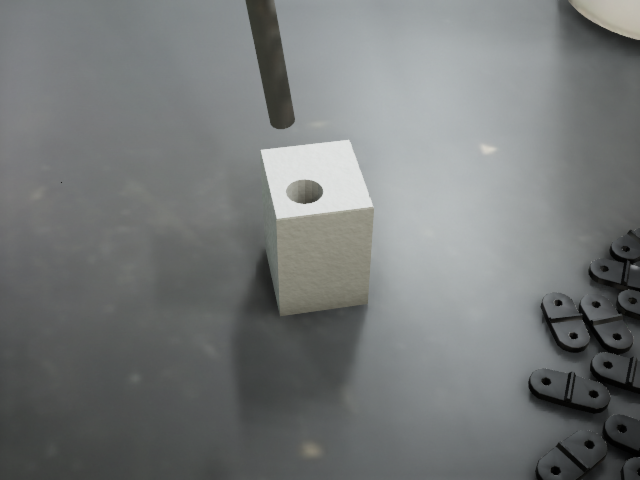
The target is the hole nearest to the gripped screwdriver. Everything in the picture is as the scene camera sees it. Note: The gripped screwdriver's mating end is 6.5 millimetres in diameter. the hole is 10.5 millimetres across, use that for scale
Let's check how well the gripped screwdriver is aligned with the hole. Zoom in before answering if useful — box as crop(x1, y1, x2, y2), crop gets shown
crop(170, 30, 430, 290)
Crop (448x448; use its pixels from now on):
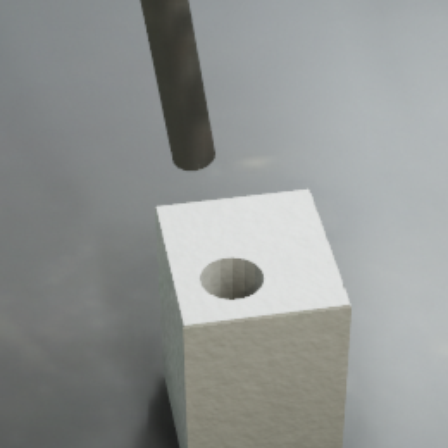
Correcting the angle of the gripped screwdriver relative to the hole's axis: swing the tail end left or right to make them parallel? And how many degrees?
7 degrees right
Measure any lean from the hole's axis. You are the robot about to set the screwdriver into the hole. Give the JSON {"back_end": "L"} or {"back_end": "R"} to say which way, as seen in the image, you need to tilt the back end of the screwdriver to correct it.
{"back_end": "R"}
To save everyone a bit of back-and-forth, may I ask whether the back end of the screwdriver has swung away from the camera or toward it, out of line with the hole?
Toward
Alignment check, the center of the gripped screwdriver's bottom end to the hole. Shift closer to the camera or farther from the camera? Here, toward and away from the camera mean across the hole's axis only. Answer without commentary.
farther
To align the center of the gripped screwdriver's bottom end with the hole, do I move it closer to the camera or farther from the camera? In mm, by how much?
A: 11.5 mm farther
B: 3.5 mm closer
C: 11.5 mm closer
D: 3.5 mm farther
D
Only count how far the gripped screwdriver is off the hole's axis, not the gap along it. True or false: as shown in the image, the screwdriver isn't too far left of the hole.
False
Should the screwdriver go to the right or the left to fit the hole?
It should go to the right.
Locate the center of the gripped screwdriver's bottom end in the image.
(194, 159)
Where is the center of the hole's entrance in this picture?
(231, 278)
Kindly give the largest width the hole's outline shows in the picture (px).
65
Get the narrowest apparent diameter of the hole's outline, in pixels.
42
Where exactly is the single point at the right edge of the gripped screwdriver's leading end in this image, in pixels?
(216, 157)
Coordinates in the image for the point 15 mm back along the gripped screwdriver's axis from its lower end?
(179, 79)
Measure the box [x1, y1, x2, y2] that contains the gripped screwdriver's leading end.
[172, 145, 216, 173]
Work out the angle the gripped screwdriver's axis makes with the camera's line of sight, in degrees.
51
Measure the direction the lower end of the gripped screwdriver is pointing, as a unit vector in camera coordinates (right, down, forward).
[0.11, 0.67, 0.73]
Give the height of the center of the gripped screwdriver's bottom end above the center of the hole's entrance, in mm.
26.8
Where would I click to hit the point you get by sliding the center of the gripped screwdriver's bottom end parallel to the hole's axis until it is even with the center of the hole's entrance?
(198, 293)
